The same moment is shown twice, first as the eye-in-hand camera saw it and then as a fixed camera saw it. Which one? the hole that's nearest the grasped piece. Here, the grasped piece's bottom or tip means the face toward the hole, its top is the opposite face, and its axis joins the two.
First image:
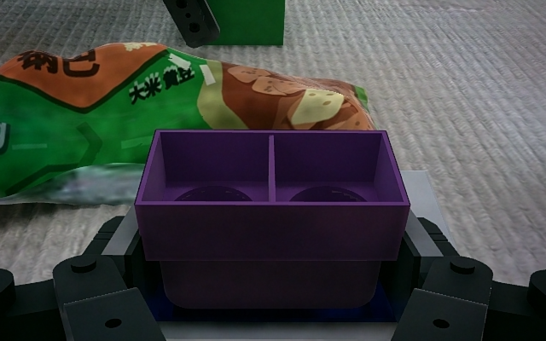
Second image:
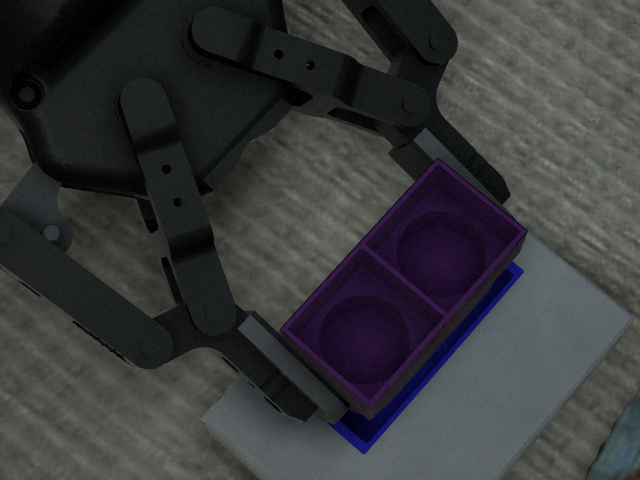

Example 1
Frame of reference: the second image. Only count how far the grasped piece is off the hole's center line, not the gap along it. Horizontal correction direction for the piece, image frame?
left
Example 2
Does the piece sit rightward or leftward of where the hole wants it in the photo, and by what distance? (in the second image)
Rightward, 0.8 mm
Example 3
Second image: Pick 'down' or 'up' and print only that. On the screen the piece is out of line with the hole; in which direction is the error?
up
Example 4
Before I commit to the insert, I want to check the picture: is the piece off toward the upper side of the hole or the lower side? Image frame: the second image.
It's off toward the upper side in the picture.
